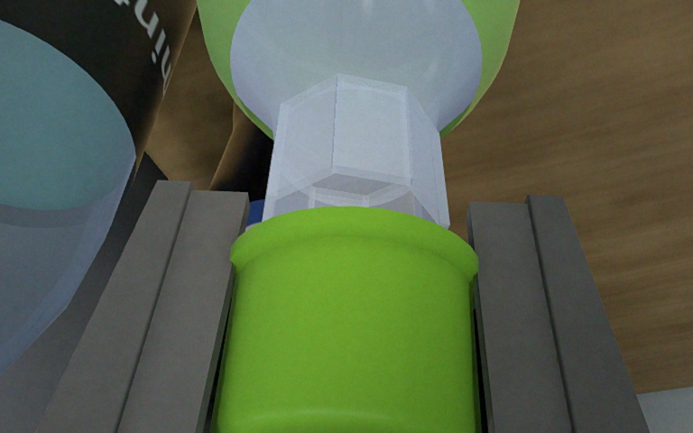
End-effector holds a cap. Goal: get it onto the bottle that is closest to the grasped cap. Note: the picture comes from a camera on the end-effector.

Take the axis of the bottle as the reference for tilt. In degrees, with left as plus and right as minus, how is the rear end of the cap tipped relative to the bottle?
+2°
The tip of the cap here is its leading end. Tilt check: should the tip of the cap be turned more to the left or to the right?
left
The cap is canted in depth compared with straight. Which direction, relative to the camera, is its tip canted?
Toward the camera
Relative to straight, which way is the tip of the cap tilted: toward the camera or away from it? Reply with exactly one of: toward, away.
toward
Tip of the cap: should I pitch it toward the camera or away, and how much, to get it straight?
Away, 8°
